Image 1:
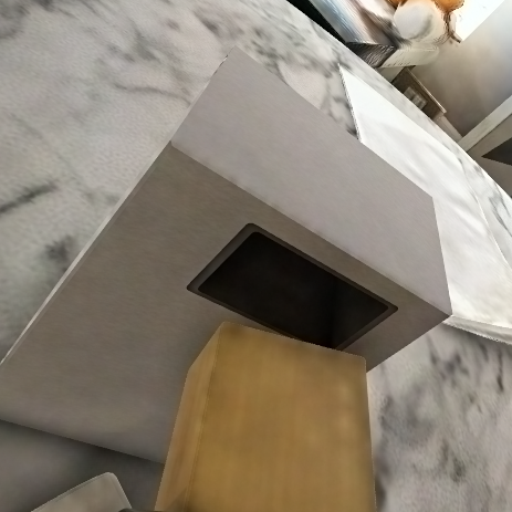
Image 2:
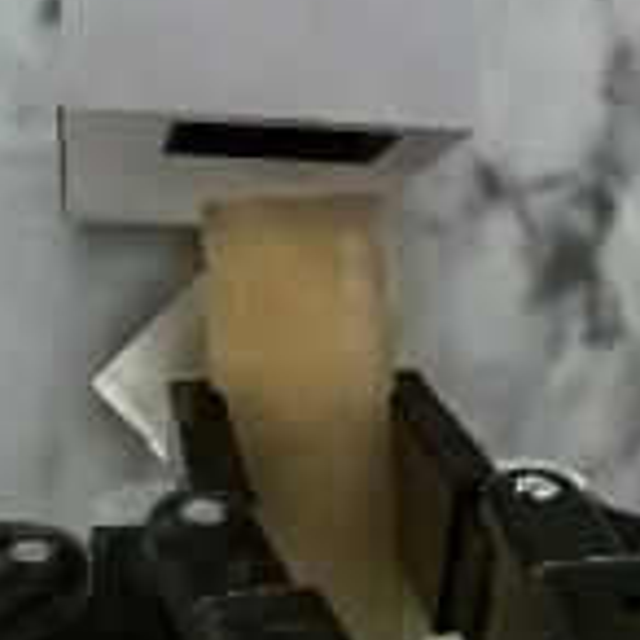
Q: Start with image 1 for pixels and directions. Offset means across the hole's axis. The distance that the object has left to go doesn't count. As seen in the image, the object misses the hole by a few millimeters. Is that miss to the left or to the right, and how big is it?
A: To the left, 1.0 mm

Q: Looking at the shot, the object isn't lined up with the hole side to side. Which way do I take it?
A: Right

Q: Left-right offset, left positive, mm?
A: 1.0 mm

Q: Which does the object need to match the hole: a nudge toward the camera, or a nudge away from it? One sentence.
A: It needs a nudge toward the camera.

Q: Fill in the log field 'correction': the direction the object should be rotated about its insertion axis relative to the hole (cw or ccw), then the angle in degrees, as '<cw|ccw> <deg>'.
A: cw 9

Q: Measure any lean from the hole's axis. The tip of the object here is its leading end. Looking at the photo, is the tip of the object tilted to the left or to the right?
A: To the left.

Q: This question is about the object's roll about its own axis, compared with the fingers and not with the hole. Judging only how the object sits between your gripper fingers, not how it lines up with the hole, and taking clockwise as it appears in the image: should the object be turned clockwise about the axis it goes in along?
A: Yes

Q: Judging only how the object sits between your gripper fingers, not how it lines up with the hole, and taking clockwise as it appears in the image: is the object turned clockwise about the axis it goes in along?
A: No

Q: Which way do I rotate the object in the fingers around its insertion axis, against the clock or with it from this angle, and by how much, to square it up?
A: With the clock, 10°
